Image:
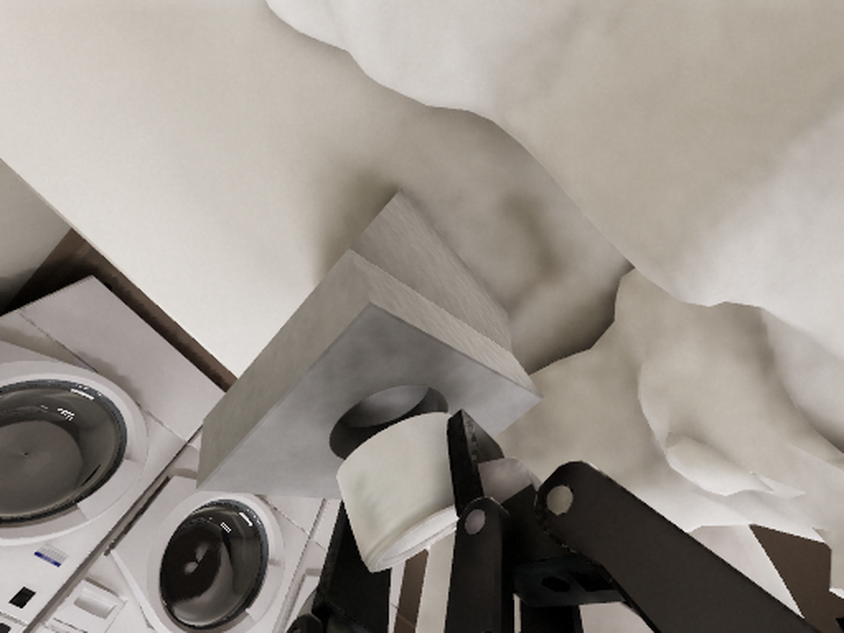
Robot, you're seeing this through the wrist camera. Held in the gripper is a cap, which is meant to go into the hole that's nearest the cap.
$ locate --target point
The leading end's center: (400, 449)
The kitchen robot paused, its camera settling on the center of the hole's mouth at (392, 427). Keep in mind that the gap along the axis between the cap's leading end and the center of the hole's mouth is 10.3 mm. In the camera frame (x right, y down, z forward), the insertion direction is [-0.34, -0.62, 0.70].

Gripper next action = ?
Swing the cap's back end 4° left and 8° to the near side, pivoting on its leading end. Shift the cap 2 mm to the far side. Then push it straight in.
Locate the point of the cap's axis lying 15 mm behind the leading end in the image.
(418, 491)
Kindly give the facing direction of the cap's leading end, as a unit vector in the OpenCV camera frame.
[-0.42, -0.69, 0.59]
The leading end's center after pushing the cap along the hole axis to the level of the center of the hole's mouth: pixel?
(392, 424)
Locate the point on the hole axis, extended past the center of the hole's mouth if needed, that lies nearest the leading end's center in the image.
(401, 452)
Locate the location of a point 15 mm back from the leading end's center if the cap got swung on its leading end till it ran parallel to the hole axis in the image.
(414, 491)
